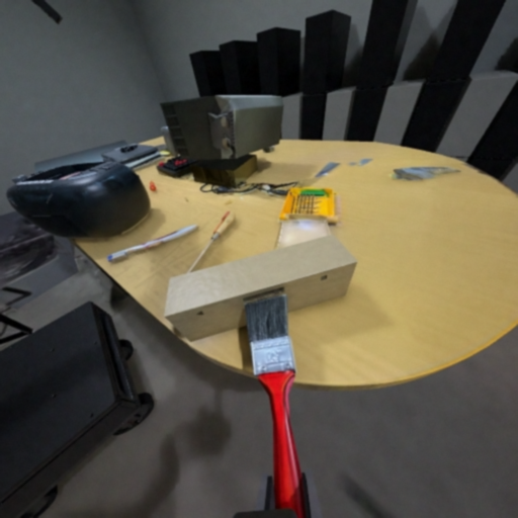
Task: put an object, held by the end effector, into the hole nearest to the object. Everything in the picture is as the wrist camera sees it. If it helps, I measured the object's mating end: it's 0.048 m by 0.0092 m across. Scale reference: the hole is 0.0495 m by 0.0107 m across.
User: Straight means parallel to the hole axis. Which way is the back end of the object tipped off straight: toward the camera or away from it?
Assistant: The back end is tipped away from the camera.
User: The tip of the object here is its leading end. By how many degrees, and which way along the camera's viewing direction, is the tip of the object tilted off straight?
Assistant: 8° toward the camera
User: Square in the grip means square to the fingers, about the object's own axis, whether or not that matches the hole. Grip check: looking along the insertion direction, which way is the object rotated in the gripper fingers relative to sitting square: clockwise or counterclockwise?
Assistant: Counterclockwise
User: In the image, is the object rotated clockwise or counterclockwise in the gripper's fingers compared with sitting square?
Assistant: counterclockwise
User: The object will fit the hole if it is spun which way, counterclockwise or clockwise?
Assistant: clockwise
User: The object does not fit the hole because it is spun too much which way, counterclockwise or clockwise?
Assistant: counterclockwise
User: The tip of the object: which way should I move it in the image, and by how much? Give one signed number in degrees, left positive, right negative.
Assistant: 10°
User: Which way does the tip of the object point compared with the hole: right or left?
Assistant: Right
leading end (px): [265, 300]
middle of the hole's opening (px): [264, 295]
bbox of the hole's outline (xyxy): [242, 286, 284, 303]
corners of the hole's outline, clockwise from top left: [242, 298], [284, 286], [284, 291], [243, 303]
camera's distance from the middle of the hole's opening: 21.1 cm
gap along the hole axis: 7.0 mm
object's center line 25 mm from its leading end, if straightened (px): [272, 320]
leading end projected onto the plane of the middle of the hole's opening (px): [264, 295]
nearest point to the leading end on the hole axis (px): [265, 300]
